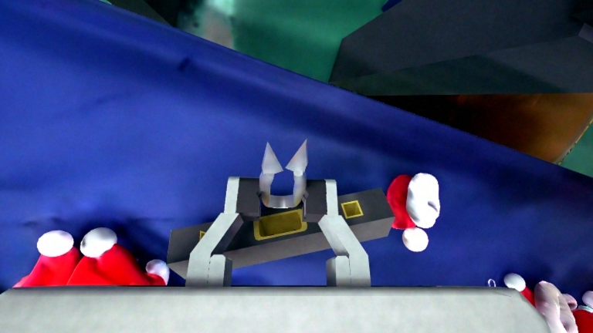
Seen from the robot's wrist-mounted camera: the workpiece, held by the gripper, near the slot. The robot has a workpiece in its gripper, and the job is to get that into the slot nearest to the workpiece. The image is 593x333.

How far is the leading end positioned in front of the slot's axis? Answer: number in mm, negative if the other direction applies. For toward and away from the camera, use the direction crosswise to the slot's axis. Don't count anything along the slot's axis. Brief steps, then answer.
Leading end at (280, 202), slot at (279, 224)
Gap along the axis ≈ 5.2 mm
Pushed straight in, it lands at (281, 206)
Its miss has a component of 16.5 px away from the viewer
Scale that way ≈ 1.37 px/mm
Offset = 16.5 / 1.37 = 12.0 mm
Answer: -12.0

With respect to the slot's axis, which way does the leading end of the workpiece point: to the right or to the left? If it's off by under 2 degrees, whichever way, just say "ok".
left

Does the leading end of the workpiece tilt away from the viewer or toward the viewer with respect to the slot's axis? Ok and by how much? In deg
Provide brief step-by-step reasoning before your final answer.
If it were straight, the workpiece would be seen about 33° from end-on
It's seen about 10° from end-on
Its tail end leans 33 - 10 = 23° toward the viewer, so its leading end points away from the viewer
Answer: 23 degrees away

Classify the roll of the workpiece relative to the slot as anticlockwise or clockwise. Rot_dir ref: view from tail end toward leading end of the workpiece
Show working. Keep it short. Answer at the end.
Across its leading end, its midline runs from (272, 202) to (288, 202)
Matched to the slot, that would run from (272, 203) to (288, 200)
So it's rolled about 9° clockwise
Answer: clockwise

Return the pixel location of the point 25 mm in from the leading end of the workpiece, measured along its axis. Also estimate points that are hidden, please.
(281, 194)

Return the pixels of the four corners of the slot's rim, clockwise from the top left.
(258, 219), (298, 211), (302, 228), (259, 237)

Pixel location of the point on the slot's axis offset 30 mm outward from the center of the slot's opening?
(272, 198)
